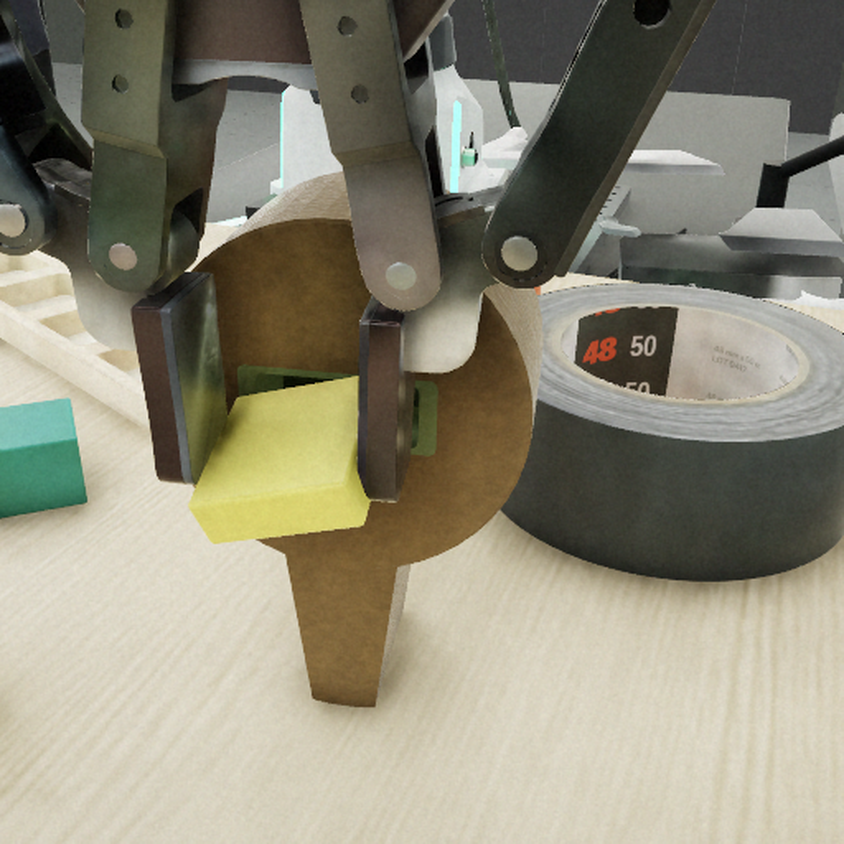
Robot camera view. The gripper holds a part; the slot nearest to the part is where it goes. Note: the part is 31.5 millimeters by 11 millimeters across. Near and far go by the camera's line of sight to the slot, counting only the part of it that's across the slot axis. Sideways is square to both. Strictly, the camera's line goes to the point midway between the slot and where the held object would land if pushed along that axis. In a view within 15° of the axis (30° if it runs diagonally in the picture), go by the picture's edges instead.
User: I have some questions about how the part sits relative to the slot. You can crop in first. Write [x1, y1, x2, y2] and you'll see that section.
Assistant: [140, 210, 520, 590]
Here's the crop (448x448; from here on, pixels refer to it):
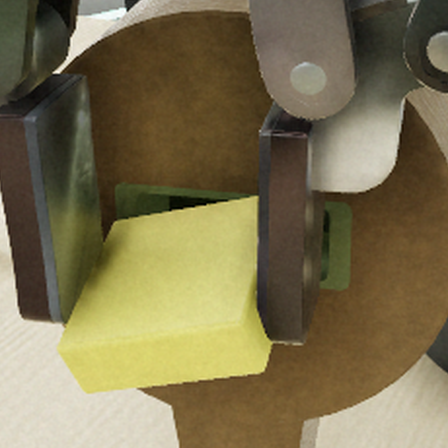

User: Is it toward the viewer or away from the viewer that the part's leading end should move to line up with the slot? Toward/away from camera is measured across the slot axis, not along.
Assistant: Away

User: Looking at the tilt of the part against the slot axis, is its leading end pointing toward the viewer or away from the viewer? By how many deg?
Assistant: Toward, 11°

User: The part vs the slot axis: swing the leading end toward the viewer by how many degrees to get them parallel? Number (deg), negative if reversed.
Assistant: -11

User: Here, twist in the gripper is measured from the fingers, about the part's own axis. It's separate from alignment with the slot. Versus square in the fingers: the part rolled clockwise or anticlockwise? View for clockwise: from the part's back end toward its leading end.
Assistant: Anticlockwise

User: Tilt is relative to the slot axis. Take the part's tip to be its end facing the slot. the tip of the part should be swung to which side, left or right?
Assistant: right

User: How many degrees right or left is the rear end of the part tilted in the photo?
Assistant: 7° right.

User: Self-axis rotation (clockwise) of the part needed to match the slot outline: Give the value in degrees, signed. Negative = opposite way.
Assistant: 17
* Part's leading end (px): [206, 229]
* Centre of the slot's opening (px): [232, 236]
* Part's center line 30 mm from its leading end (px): [161, 353]
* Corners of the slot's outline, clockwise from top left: [135, 191], [330, 209], [328, 281], [139, 263]
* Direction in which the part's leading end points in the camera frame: [0.15, -0.65, 0.75]
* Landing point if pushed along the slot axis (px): [213, 216]
